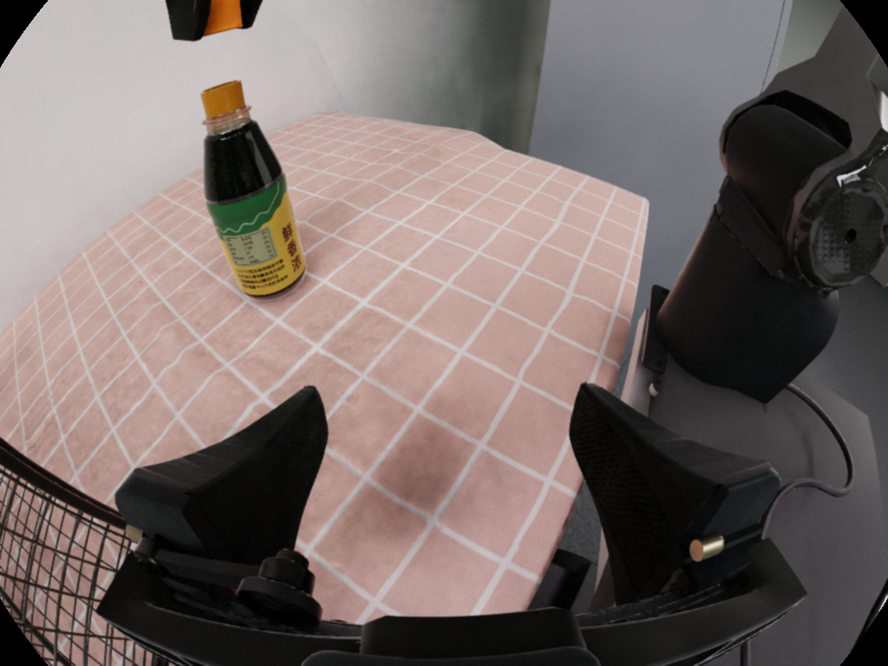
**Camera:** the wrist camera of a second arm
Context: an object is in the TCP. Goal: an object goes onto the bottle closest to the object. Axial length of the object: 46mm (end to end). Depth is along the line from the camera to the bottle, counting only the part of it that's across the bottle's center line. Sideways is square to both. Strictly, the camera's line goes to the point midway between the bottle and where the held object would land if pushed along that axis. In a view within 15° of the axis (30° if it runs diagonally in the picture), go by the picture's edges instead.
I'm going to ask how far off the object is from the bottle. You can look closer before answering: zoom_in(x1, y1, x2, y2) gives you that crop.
zoom_in(80, 0, 230, 150)
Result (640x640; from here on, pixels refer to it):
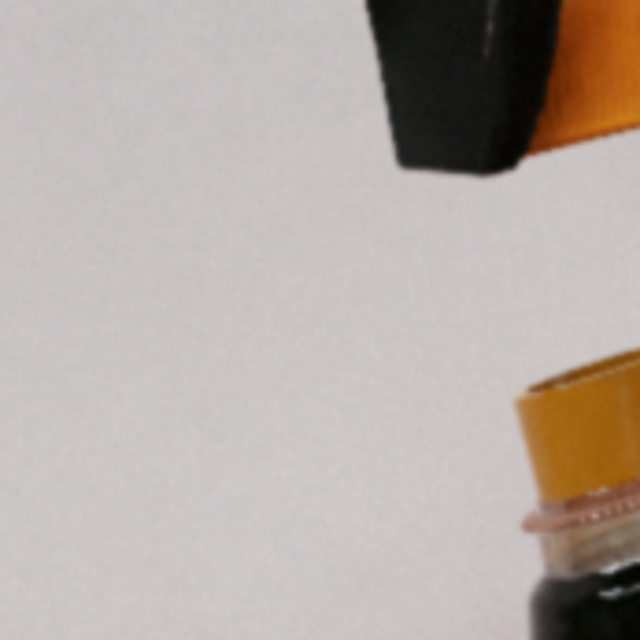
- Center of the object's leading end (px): (577, 142)
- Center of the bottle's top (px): (599, 367)
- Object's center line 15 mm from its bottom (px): (569, 39)
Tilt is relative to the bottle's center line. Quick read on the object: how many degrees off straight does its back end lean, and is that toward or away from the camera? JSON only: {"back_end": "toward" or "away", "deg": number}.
{"back_end": "toward", "deg": 2}
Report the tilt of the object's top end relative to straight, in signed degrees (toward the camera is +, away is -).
+2°
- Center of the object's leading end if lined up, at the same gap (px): (562, 147)
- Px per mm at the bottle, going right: 7.4
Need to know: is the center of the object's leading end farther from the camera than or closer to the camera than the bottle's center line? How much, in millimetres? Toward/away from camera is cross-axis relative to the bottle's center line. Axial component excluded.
Unclear from this view: somewhere between 15.0 mm closer and 10.0 mm farther. A closer look or another angle would help.
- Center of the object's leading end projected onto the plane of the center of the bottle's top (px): (613, 363)
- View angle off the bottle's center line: 85°
